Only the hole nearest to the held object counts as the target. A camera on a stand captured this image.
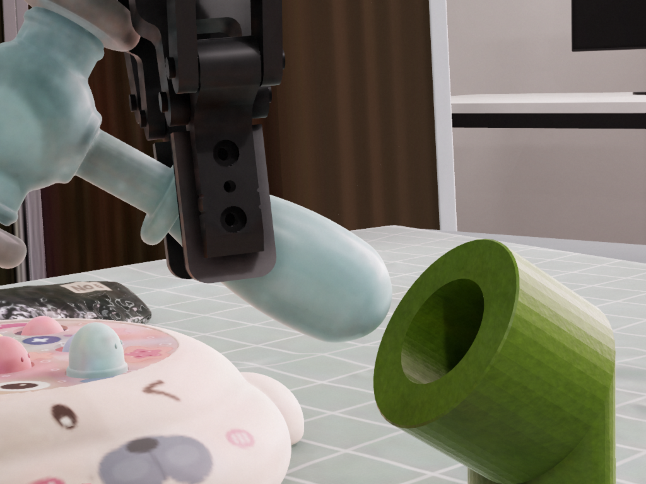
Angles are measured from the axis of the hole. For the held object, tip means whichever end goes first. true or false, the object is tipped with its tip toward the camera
true

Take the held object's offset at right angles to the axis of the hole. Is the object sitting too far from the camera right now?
No
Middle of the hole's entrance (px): (441,330)
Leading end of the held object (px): (384,314)
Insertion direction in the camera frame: [0.77, 0.48, 0.42]

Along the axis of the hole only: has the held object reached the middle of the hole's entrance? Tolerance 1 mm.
No
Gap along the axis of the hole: 29.5 mm
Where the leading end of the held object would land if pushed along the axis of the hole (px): (464,363)
